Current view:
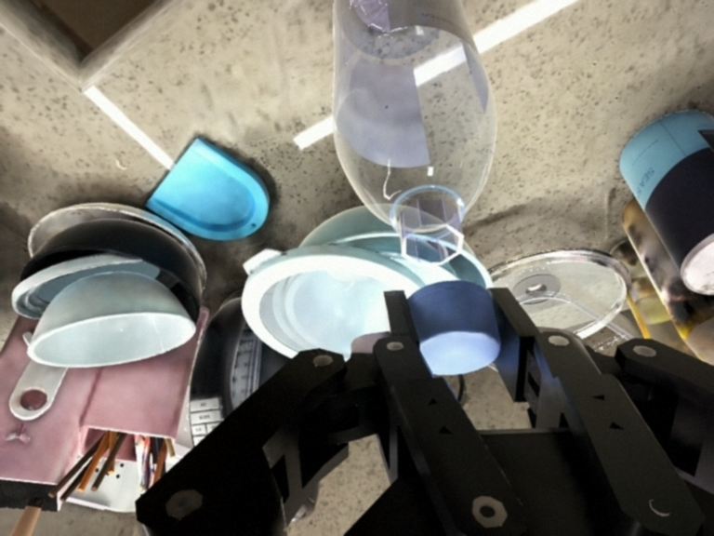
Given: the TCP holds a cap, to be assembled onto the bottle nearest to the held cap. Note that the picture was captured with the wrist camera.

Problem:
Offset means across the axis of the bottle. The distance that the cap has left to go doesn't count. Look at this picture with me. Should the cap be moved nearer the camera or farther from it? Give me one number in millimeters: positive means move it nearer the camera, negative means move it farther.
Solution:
-1.6 mm

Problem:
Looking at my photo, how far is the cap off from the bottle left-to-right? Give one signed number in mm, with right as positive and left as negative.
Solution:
+1.8 mm
